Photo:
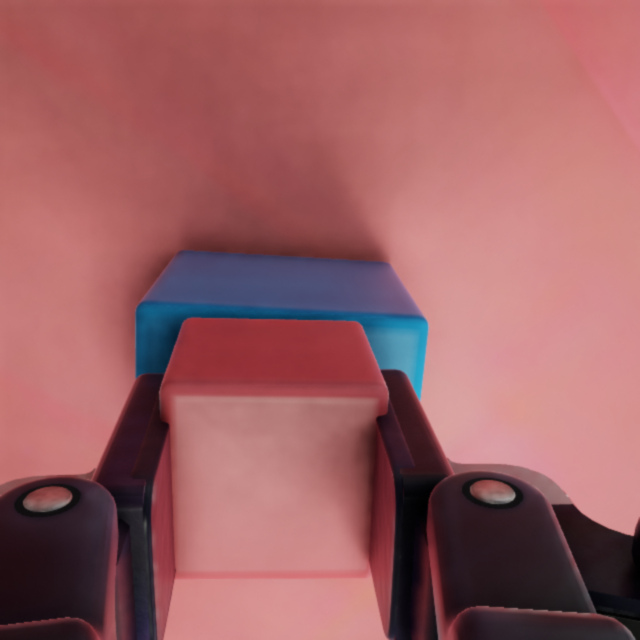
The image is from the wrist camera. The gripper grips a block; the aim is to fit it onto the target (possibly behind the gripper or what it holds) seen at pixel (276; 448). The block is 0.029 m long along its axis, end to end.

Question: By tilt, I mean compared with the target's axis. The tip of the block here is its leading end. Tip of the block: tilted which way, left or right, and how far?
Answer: 2° to the left
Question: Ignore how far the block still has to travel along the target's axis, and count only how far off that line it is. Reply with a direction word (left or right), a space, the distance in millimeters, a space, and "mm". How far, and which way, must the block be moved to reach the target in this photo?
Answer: right 1 mm
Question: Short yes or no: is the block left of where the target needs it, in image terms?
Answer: Yes
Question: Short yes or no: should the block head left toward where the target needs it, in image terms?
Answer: No
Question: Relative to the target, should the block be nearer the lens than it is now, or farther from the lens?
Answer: Farther
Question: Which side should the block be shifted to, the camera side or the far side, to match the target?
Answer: The far side, 10 mm.
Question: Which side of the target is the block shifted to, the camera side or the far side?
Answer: The camera side, 10 mm.
